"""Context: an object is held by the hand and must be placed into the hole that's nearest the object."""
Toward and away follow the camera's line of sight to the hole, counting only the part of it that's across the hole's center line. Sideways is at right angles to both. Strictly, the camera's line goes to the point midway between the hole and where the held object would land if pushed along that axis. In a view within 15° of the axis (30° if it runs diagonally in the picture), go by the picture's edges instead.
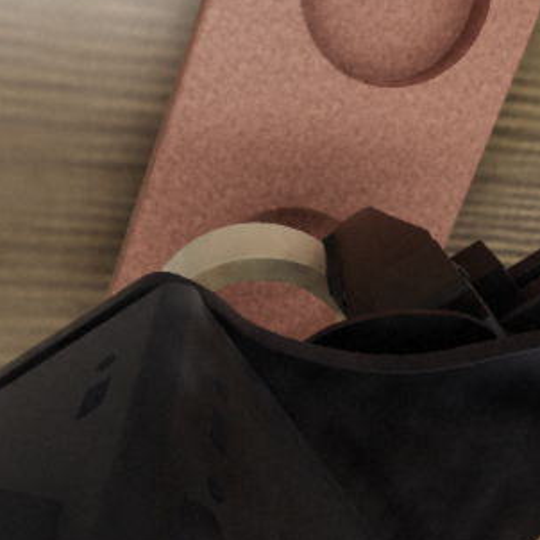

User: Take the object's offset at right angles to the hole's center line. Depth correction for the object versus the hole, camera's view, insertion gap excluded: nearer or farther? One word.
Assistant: farther

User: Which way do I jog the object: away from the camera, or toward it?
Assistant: away

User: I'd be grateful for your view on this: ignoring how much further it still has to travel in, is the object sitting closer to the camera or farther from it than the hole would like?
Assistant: closer

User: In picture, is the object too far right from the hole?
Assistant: No

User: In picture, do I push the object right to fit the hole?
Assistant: Yes

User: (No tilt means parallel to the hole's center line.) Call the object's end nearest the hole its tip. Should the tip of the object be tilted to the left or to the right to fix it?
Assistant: The tip should be tilted to the left.
